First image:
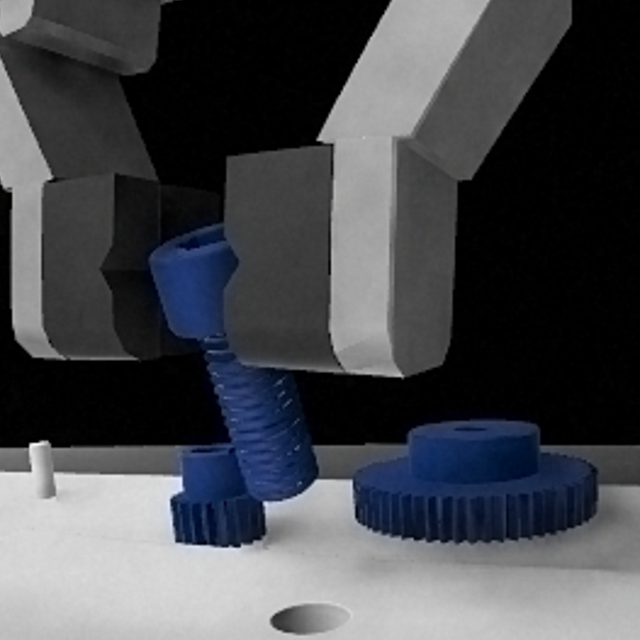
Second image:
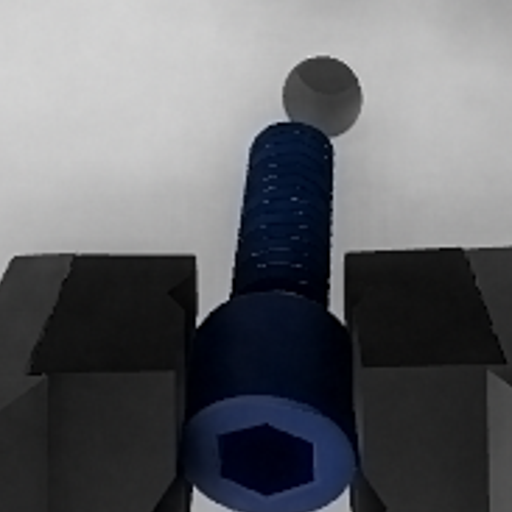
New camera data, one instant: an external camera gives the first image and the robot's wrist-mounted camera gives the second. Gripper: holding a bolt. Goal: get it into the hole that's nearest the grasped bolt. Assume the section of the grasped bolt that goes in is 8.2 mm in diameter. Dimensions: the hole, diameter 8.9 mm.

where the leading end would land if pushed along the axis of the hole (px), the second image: (304, 93)
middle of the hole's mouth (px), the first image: (310, 616)
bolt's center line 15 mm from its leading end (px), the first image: (247, 357)
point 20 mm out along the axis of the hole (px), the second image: (310, 172)
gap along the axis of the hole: 16.0 mm

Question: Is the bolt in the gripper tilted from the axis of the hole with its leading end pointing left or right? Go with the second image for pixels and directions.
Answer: left
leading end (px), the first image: (283, 479)
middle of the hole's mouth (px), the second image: (322, 97)
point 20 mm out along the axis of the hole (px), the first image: (295, 444)
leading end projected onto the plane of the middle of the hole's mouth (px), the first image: (295, 613)
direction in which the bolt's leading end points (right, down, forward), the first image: [0.19, 0.83, 0.53]
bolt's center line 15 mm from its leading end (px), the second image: (280, 291)

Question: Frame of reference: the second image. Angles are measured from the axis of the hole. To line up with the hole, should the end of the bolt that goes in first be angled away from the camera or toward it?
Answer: away

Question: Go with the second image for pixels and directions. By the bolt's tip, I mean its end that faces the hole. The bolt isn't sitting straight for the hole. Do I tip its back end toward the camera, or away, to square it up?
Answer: Toward
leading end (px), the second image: (292, 150)

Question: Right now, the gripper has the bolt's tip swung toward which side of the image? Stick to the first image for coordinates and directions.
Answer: Right

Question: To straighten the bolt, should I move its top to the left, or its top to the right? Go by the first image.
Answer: Top to the right

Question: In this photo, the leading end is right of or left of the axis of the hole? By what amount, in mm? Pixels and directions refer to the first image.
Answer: left, 1.7 mm

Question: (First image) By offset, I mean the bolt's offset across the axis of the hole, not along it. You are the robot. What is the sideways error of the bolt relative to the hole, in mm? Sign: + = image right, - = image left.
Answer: -1.7 mm

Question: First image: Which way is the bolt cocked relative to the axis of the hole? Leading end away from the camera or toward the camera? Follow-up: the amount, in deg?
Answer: away, 21 degrees

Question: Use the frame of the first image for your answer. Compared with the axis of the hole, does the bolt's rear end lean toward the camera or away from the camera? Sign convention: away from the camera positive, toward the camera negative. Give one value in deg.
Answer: -21

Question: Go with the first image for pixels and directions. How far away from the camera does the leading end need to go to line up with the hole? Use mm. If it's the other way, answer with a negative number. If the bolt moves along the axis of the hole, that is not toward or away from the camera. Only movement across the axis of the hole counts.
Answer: -1.3

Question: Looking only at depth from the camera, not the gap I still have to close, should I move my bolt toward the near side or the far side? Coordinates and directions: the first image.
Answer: Toward the near side.
